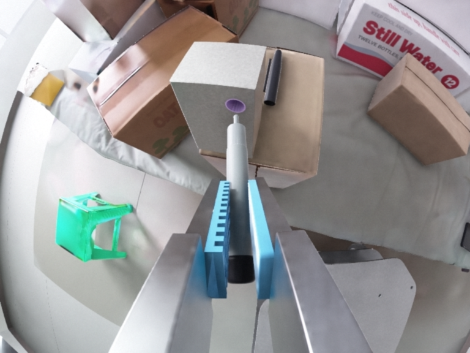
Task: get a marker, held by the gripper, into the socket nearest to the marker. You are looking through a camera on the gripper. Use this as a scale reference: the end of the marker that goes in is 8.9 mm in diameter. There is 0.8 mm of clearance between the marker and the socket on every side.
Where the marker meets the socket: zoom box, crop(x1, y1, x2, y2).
crop(180, 60, 280, 160)
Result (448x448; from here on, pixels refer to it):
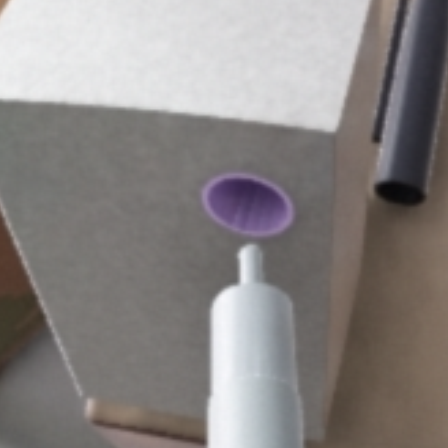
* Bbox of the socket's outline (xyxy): [207, 177, 288, 232]
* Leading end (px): (250, 247)
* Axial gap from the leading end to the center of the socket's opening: 0.0095 m
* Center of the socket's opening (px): (247, 205)

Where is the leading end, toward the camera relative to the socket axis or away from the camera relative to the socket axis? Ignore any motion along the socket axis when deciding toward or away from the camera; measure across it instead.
Toward
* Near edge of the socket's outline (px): (255, 180)
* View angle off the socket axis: 51°

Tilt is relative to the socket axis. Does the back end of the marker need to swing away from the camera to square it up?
Yes

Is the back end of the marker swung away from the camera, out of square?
No
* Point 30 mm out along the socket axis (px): (186, 407)

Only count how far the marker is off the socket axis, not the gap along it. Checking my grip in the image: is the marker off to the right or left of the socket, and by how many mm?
Right, 1.9 mm
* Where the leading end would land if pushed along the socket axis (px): (268, 188)
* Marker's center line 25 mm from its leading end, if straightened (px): (197, 432)
